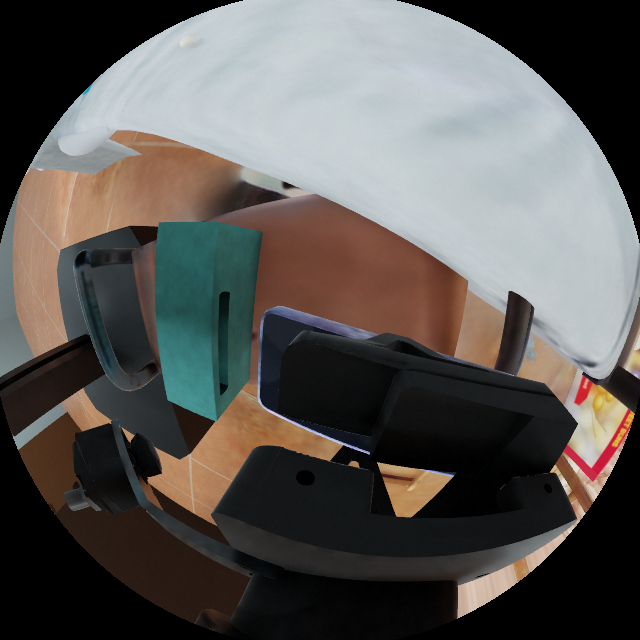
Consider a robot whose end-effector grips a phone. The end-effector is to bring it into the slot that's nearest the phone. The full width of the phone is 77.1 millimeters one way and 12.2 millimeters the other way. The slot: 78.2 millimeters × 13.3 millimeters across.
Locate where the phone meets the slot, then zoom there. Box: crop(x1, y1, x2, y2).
crop(170, 250, 380, 460)
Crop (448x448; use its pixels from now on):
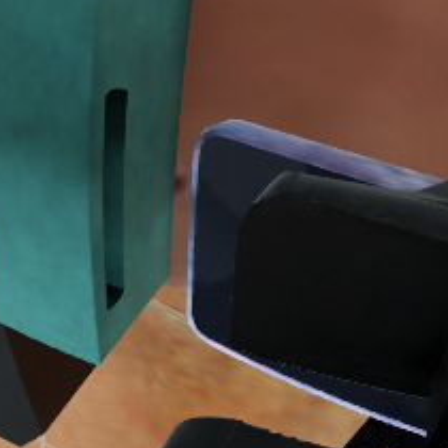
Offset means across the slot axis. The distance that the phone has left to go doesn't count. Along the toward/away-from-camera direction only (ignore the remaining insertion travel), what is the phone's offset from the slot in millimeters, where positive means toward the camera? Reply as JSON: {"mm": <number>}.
{"mm": -3}
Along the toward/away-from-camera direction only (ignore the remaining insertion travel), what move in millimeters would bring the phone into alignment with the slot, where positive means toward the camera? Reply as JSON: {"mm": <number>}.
{"mm": 3}
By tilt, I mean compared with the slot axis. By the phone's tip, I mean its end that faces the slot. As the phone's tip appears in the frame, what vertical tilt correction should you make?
Tip tilted down
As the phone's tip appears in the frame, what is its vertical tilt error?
Tip tilted up
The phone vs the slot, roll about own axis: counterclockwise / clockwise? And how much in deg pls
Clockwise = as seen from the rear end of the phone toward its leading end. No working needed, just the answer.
counterclockwise, 2°
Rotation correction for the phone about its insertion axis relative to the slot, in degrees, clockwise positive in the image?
+2
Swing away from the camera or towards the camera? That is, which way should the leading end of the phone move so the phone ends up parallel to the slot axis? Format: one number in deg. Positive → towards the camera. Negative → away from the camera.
13
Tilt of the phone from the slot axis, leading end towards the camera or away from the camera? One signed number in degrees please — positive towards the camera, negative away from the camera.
-13
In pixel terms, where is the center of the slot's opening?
(113, 206)
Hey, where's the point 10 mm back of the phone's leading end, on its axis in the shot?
(223, 243)
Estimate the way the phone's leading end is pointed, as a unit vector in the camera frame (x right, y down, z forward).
[-0.90, -0.27, 0.33]
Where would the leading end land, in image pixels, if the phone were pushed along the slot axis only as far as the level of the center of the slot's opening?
(116, 210)
